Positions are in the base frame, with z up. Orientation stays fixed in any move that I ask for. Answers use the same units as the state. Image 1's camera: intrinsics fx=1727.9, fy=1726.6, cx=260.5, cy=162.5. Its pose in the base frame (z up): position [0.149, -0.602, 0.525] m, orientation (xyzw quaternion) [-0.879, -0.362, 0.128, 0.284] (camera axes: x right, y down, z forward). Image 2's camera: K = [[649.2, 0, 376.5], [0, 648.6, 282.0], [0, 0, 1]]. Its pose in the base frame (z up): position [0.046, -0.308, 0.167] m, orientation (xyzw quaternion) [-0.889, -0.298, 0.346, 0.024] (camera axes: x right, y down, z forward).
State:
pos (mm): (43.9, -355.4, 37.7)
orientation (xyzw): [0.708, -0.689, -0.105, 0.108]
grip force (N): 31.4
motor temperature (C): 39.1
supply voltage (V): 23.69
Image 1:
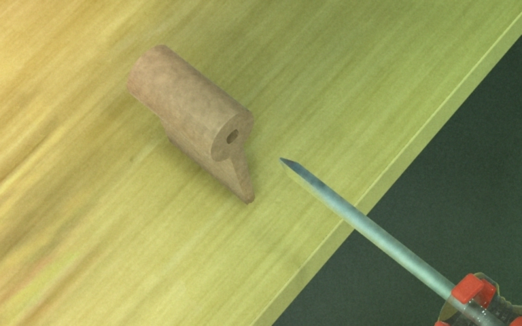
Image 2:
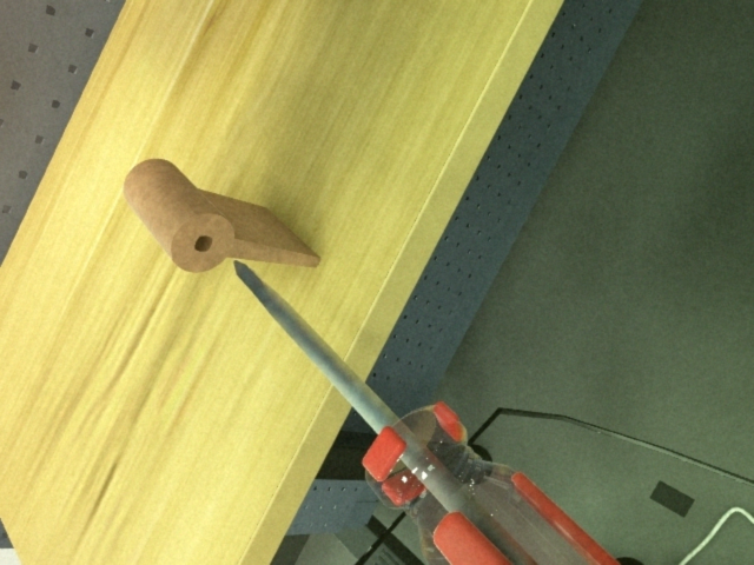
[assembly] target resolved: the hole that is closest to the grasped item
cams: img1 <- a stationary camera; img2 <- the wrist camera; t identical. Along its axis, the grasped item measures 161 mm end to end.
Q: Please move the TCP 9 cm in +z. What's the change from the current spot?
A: (0.0, 0.0, 90.0)
